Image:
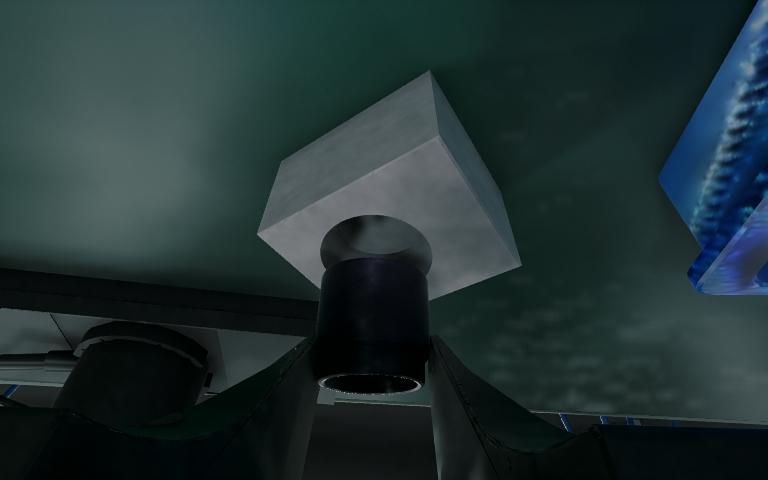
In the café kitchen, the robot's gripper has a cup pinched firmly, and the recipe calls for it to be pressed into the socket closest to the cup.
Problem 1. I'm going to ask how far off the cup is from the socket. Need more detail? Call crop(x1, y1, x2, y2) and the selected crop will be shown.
crop(250, 150, 560, 460)
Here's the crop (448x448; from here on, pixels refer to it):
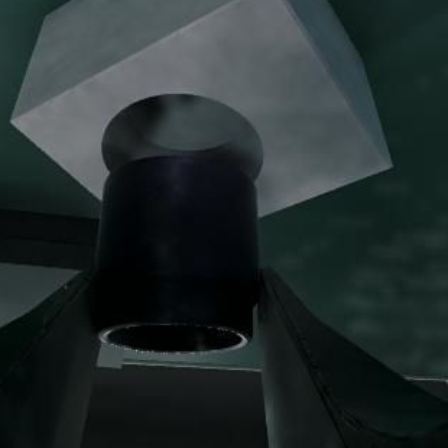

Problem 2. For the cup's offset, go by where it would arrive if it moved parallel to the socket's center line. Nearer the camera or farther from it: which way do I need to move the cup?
Nearer the camera.

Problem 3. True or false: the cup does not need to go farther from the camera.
True

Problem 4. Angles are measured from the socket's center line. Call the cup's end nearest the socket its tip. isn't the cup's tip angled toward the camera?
yes

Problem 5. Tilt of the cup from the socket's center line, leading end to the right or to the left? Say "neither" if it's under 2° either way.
neither
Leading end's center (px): (180, 188)
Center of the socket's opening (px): (182, 156)
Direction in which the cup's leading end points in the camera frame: [0.02, -0.87, 0.50]
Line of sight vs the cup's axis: 66°
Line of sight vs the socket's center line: 46°
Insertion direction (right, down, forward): [0.02, -0.69, 0.72]
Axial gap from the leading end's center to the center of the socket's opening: 5 mm
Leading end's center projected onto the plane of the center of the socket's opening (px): (181, 172)
